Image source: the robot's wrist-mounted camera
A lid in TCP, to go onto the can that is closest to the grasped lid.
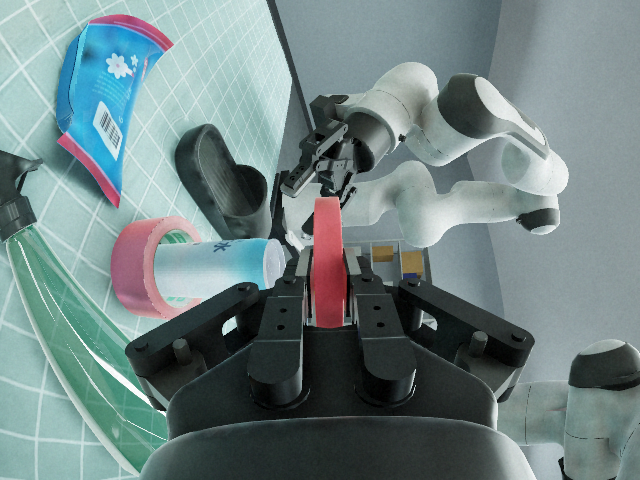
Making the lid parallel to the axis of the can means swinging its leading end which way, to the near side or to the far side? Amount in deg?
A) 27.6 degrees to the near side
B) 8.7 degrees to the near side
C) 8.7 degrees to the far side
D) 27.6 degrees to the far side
C

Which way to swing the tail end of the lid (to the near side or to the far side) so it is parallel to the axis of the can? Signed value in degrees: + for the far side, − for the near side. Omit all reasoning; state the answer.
-8.7

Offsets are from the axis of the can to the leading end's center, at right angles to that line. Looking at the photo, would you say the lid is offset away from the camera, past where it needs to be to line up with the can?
No

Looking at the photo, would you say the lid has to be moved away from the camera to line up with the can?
Yes

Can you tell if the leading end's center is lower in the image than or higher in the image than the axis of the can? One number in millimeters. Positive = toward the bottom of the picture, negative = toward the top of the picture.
1.5
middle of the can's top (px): [276, 268]
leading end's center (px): [317, 269]
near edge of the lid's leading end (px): [313, 270]
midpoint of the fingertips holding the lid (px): [327, 269]
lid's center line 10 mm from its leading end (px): [332, 268]
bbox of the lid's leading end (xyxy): [313, 197, 320, 341]
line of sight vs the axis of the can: 70.8 degrees
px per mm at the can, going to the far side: 0.4
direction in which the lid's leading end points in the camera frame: [-1.00, 0.03, 0.03]
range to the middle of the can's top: 23.8 cm
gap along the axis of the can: 40.9 mm
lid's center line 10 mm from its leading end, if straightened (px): [332, 268]
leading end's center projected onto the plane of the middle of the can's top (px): [261, 270]
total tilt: 8.7 degrees
